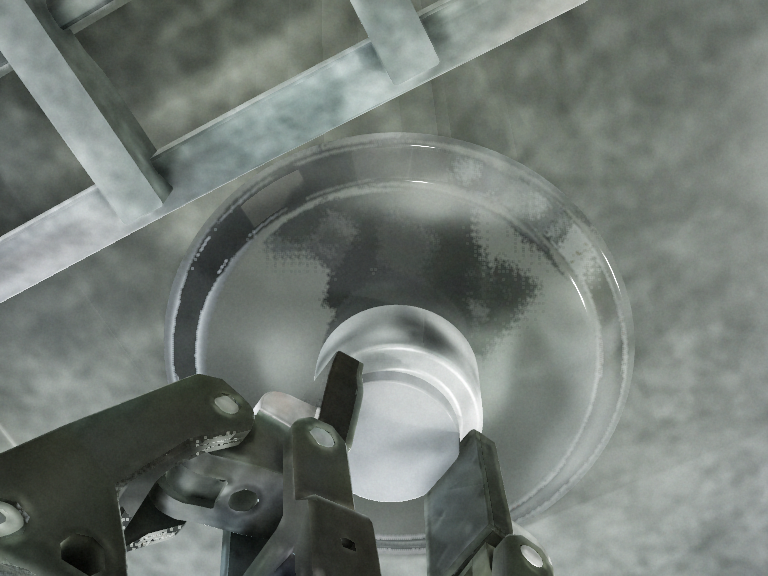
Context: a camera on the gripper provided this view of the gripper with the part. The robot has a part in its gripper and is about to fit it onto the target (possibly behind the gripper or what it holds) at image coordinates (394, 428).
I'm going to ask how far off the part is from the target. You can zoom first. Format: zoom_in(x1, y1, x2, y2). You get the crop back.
zoom_in(270, 250, 560, 540)
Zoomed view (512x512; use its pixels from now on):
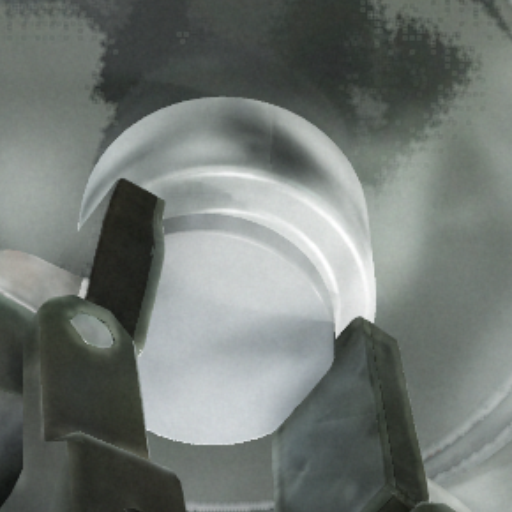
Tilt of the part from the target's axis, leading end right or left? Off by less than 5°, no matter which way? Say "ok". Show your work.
Leading end at (209, 319)
10 mm back along its center line: (204, 362)
If it were straight, that would be at (206, 361)
The difference has a component of 1.9 px left
At about 7.57 px/mm, that's 1.9 / 7.57 = 0.3 mm
Its rear end leans asin(0.3 / 10) = 2° that way, so its leading end points right
=> ok
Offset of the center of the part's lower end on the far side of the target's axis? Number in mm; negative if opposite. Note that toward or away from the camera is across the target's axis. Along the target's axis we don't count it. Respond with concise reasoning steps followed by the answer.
Leading end at (209, 319), target at (219, 315)
Gap along the axis ≈ 5.3 mm
Pushed straight on, it lands at (210, 299)
Its miss has a component of 15.7 px toward the camera
Scale that way ≈ 6.03 px/mm
Offset = 15.7 / 6.03 = 2.6 mm
=> -2.6
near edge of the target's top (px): (225, 214)
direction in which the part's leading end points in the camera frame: [0.06, -0.40, 0.92]
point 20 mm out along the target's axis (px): (215, 399)
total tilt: 2°
